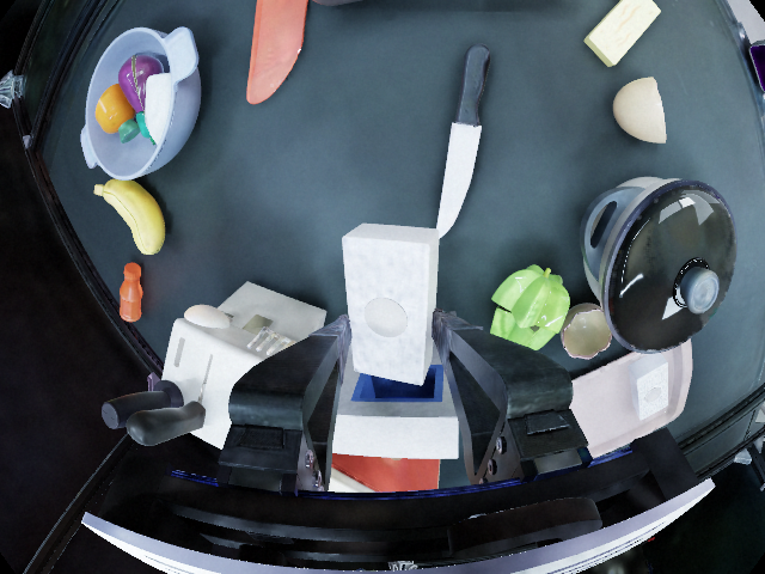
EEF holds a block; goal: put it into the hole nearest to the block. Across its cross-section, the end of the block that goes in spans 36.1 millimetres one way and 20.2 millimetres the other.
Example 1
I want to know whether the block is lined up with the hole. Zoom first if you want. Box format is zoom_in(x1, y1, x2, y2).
zoom_in(260, 170, 580, 490)
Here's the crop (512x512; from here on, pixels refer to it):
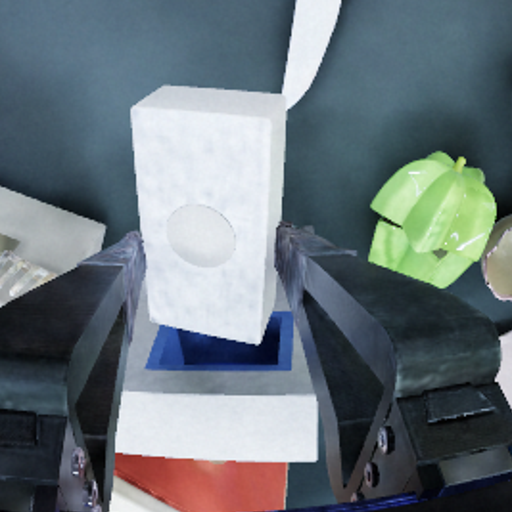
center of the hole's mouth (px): (222, 340)
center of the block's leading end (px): (213, 313)
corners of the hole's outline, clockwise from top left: (174, 317), (281, 316), (278, 365), (158, 364)
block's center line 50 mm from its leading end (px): (211, 174)
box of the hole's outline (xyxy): [158, 316, 281, 365]
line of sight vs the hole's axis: 48 degrees
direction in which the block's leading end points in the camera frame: [0.03, 0.89, 0.46]
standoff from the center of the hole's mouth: 21.3 mm
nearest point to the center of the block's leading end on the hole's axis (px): (214, 294)
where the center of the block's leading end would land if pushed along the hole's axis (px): (221, 360)
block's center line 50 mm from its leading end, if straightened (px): (188, 173)
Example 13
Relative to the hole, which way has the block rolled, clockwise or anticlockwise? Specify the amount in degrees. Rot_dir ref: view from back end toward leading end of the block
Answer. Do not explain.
clockwise, 9 degrees
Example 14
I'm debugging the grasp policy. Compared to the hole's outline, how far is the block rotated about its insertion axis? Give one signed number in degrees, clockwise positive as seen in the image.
9°
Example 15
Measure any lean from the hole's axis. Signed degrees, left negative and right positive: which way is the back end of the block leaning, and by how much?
+7°
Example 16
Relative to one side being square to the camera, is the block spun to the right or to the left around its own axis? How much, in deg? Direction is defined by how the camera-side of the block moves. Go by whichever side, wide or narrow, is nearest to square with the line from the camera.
left, 18 degrees
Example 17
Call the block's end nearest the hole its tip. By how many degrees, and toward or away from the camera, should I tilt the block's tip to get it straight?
3 degrees, toward the camera.
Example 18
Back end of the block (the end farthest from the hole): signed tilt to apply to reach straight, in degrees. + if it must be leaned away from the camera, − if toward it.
3°
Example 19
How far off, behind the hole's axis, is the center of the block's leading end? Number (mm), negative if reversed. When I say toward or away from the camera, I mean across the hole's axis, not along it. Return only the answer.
-10.3
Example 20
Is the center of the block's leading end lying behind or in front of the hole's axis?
in front
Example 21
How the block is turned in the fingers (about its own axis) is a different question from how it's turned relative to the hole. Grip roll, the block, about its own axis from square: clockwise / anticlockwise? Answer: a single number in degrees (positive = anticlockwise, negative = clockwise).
-20
